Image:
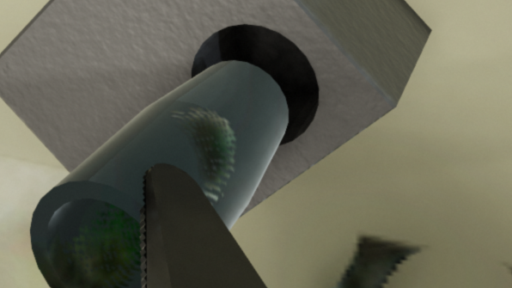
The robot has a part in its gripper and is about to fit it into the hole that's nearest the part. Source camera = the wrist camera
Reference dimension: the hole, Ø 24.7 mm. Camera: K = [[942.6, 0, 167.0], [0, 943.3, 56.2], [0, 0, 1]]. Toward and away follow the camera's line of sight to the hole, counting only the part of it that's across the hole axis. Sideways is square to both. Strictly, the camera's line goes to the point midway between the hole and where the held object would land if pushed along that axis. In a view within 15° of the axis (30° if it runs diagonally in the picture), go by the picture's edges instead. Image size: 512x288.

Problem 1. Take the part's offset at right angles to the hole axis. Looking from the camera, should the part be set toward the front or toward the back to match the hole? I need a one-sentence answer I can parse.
It should be set toward the front.
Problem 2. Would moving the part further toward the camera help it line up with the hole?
Yes
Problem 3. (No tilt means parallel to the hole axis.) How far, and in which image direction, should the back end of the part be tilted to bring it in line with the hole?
2° to the right
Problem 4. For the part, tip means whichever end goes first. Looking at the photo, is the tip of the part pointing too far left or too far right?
It's pointing too far right.
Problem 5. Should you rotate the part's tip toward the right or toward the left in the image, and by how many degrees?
Toward the left, 2°
